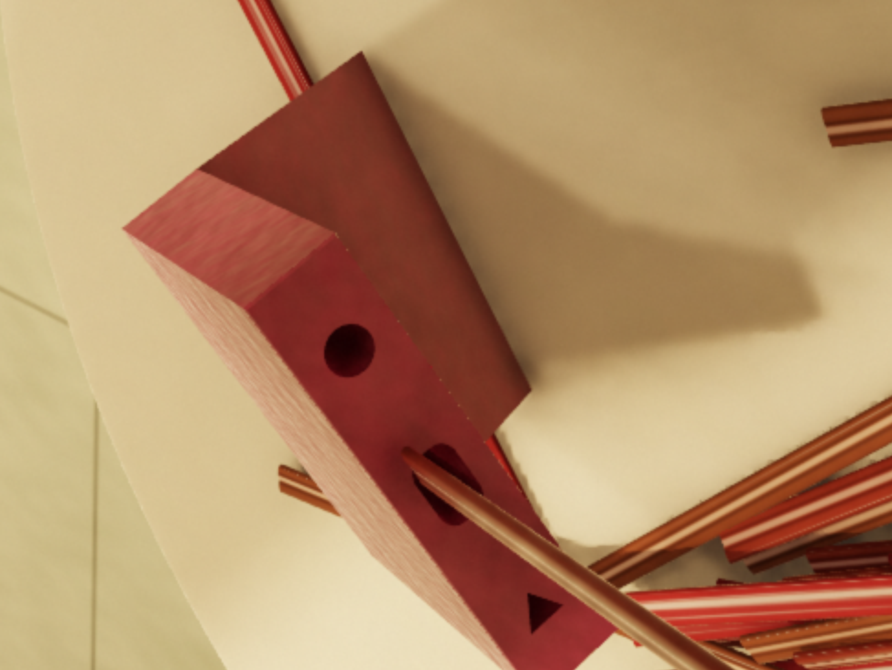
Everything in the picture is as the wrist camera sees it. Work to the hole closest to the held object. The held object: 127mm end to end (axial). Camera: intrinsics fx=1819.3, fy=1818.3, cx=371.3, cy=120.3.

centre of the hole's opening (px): (448, 484)
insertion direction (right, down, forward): [-0.37, -0.11, 0.92]
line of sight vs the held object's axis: 22°
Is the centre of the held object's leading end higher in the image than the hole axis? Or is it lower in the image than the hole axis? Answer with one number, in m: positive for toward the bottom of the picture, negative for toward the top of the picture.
-0.0030
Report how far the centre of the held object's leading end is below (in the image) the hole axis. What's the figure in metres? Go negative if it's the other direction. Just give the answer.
-0.0030
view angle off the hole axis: 30°
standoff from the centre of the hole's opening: 0.0010 m
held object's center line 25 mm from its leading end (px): (492, 519)
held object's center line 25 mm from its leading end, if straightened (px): (512, 533)
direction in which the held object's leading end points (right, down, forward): [-0.29, -0.04, 0.96]
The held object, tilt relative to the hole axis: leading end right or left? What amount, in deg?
5° right
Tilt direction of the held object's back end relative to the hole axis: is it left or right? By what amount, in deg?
5° left
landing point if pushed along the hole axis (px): (414, 464)
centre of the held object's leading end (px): (418, 467)
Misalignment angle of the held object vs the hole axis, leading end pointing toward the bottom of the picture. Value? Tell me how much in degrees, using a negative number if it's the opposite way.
4
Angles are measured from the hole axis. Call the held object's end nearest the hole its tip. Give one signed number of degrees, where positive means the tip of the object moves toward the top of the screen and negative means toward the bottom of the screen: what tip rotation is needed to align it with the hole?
4
